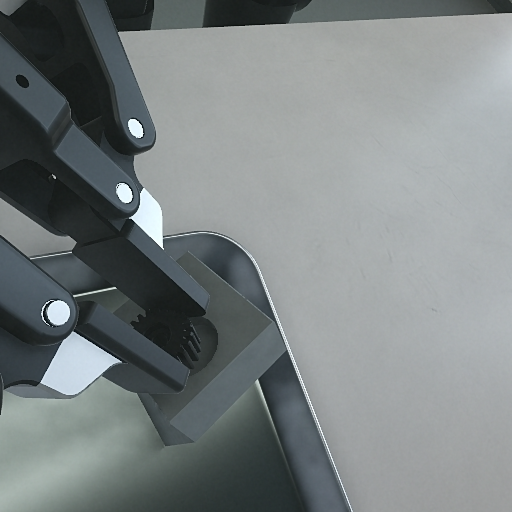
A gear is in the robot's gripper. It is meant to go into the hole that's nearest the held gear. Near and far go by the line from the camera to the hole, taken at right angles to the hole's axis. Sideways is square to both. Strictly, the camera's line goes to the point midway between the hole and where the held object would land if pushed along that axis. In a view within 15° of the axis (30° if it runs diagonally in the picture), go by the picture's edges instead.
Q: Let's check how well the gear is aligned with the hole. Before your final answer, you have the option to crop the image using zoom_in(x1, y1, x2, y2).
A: zoom_in(50, 270, 260, 480)
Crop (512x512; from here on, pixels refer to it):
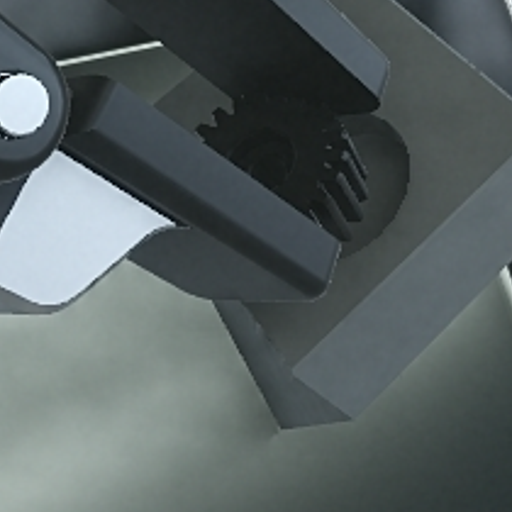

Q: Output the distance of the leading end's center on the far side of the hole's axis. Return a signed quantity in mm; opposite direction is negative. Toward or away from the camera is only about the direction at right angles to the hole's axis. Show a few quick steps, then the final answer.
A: Leading end at x=288, y=202, hole at x=331, y=183
Gap along the axis ≈ 8.7 mm
Pushed straight in, it lands at x=314, y=230
Its miss has a component of 22.8 px to the near side
Scale that way ≈ 5.78 px/mm
Offset = 22.8 / 5.78 = 3.9 mm
Final answer: -3.9

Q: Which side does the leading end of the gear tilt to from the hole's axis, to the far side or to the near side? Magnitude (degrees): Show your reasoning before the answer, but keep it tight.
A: Leading end at x=288, y=202
10 mm back along its center line: x=264, y=167
If it were straight, that would be at x=254, y=167
The difference has a component of 6.5 px to the near side
At about 6.2 px/mm, that's 6.5 / 6.2 = 1.0 mm
Its rear end leans asin(1.0 / 10) = 6° that way, so its leading end points to the far side
Final answer: Far side, 6°

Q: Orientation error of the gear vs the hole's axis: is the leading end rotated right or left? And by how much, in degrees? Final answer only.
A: Left, 5°

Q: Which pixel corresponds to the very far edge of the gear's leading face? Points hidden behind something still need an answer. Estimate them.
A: x=244, y=151

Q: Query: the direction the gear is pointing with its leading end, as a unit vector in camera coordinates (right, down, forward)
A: [0.12, 0.62, 0.77]

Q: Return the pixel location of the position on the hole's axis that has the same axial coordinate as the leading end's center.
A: x=306, y=154
